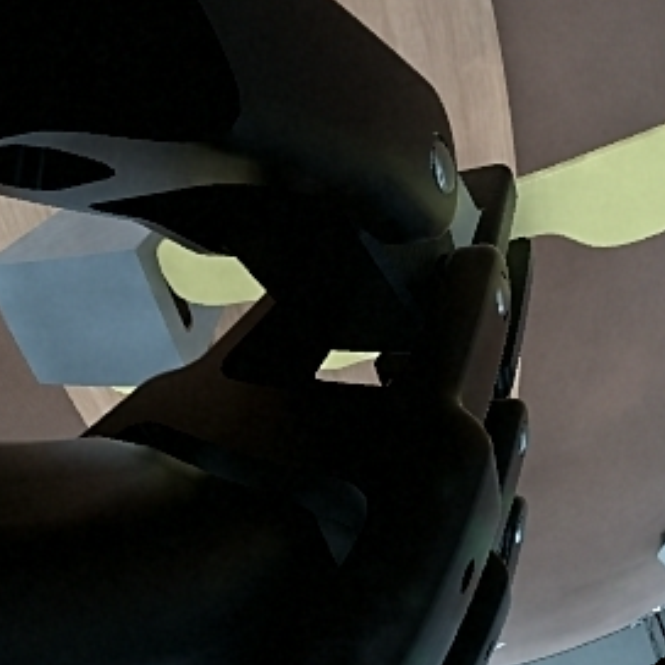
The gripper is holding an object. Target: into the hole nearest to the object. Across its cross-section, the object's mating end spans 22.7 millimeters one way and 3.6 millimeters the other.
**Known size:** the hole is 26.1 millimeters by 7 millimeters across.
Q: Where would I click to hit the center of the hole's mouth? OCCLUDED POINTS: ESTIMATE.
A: (175, 288)

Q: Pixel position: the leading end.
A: (165, 273)

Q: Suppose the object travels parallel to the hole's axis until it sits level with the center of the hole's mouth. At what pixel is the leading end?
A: (159, 273)

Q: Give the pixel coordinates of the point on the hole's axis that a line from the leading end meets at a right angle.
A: (180, 288)

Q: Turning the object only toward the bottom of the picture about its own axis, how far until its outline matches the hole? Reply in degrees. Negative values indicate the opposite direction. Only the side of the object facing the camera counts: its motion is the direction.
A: -1

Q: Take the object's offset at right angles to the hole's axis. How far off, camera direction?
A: 8.3 mm too close to the camera.

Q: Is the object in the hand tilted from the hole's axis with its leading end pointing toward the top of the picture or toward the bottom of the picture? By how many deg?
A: 1° up

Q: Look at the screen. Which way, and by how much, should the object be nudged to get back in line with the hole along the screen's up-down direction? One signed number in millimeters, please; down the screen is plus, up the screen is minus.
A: +4.8 mm

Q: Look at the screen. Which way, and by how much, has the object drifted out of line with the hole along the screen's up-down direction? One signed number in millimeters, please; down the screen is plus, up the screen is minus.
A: -4.8 mm

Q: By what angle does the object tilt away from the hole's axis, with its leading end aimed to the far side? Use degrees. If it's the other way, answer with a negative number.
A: 16

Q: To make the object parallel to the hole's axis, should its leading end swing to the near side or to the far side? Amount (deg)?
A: 16° to the near side

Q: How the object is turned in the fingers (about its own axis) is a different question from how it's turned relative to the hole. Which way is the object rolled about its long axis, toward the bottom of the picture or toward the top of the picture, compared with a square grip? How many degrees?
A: 2° down
